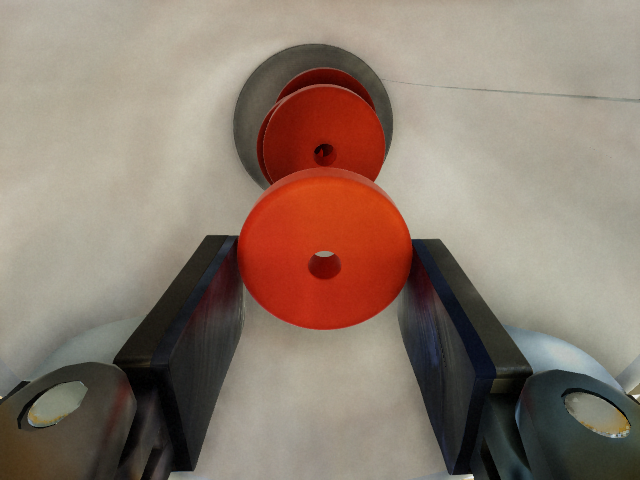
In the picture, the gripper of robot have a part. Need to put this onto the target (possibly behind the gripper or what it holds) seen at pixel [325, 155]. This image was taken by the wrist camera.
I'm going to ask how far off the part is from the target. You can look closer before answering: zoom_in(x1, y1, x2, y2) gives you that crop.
zoom_in(130, 40, 510, 420)
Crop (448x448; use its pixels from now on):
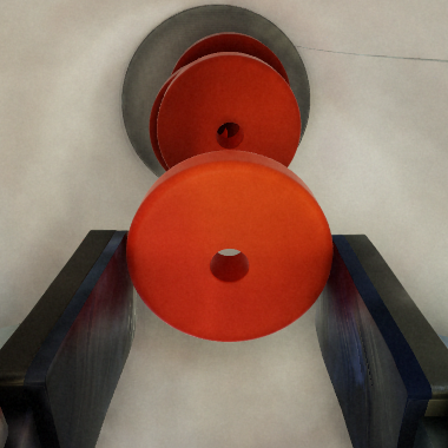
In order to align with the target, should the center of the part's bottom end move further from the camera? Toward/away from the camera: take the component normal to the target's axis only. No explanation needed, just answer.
No
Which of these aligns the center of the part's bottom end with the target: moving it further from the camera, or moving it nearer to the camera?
Nearer
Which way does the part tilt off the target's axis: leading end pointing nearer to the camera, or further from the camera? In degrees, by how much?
Further, 5°
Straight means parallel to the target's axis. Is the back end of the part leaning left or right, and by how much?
Left, 2°
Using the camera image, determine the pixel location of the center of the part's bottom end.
(229, 240)
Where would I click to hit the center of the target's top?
(230, 136)
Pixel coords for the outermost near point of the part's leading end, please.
(213, 149)
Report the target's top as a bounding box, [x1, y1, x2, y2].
[157, 58, 300, 200]
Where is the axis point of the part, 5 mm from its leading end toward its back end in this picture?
(229, 252)
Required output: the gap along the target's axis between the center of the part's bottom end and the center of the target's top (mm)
31.6 mm
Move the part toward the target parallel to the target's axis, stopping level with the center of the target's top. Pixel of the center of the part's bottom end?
(221, 177)
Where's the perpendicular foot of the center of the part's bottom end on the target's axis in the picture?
(241, 188)
